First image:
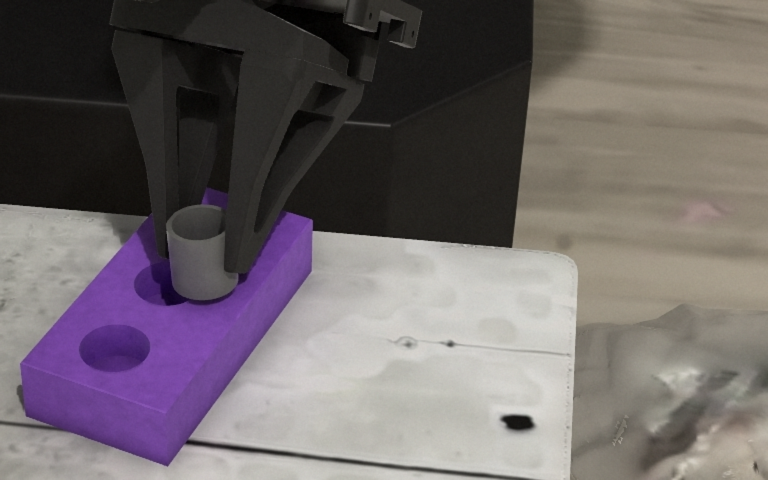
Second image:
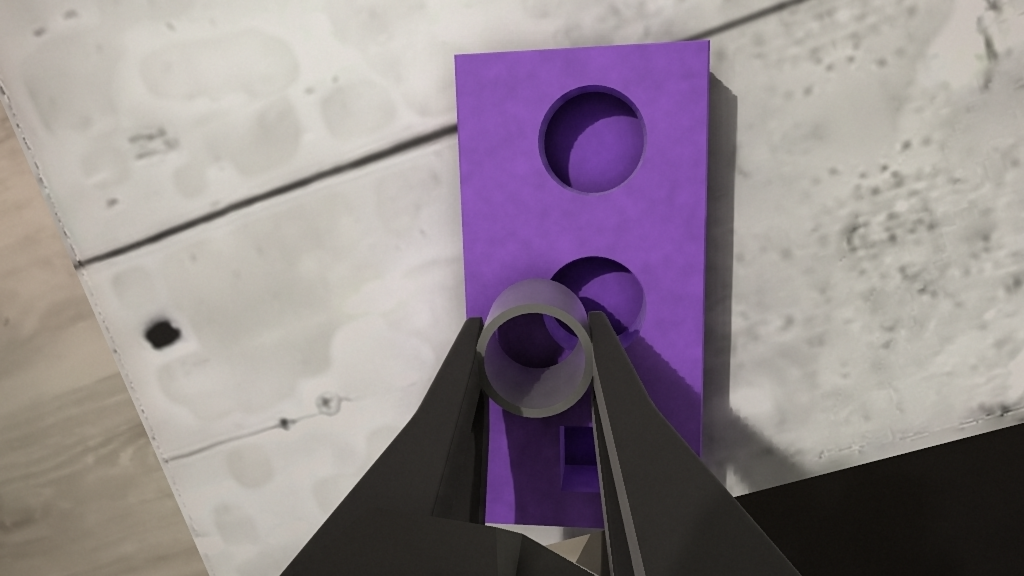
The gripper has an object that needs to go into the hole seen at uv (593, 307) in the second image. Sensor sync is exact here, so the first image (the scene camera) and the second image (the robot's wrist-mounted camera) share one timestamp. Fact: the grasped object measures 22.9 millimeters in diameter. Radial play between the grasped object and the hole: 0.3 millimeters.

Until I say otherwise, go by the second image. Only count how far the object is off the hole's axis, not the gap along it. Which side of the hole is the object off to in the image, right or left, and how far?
Left, 12.5 mm

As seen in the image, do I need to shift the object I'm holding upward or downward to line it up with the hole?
upward

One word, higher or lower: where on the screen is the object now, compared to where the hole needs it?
lower

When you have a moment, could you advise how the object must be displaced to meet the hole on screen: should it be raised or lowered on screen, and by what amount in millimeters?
Raised, 4.4 mm

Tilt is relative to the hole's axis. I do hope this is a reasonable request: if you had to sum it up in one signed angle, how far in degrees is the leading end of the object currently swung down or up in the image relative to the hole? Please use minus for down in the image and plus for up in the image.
+2°

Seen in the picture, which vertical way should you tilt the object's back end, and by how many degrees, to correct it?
Up, 2°

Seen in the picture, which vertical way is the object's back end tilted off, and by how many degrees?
Down, 2°

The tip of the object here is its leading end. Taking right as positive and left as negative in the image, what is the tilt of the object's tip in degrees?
-5°

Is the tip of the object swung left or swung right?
It's swung left.

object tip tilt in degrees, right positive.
-5
